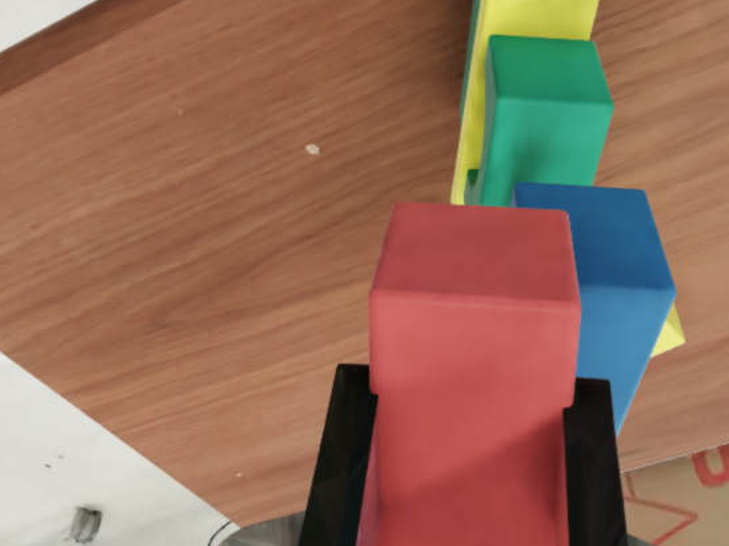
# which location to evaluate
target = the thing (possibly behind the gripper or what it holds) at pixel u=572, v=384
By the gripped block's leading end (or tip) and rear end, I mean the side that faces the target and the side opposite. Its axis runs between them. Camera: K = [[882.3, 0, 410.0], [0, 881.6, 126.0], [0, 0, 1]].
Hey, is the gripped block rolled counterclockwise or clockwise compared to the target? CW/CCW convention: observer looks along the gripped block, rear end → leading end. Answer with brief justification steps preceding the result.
Across its leading end, its midline runs from [392, 347] to [556, 358]
Matched to the target, that would run from [393, 340] to [555, 365]
So it's rolled about 6° counterclockwise
So: counterclockwise
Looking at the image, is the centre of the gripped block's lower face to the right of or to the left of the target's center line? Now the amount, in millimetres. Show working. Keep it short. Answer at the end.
Leading end at [474, 352], target at [572, 384]
Gap along the axis ≈ 11.6 mm
Pushed straight on, it lands at [470, 302]
Its miss has a component of 91.0 px left
Scale that way ≈ 5.05 px/mm
Offset = 91.0 / 5.05 = 18.0 mm
So: left, 18.0 mm
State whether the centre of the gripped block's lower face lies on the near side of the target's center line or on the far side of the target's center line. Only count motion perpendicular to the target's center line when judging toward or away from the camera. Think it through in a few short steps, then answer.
Leading end at [474, 352], target at [572, 384]
Gap along the axis ≈ 11.6 mm
Pushed straight on, it lands at [470, 302]
Its miss has a component of 92.2 px to the near side
Scale that way ≈ 3.11 px/mm
Offset = 92.2 / 3.11 = 29.6 mm
So: near side
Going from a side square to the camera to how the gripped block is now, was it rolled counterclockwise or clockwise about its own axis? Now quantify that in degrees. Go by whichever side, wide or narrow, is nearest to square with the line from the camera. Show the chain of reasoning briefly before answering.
Across its leading end, its midline runs from [392, 347] to [556, 358]
Square to the camera, that would run from [392, 345] to [556, 359]
So it's rolled about 1° counterclockwise
So: counterclockwise, 1°
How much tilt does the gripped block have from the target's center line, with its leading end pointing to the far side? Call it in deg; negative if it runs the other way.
18
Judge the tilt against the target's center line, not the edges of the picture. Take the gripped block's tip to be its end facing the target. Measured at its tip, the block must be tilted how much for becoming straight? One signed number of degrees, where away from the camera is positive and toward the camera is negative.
-18°
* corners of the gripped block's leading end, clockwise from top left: [392, 198], [568, 207], [546, 489], [393, 477]
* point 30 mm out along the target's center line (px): [597, 525]
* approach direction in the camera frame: [0.00, -0.63, 0.78]
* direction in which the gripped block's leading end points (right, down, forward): [0.11, -0.37, 0.92]
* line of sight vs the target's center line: 56°
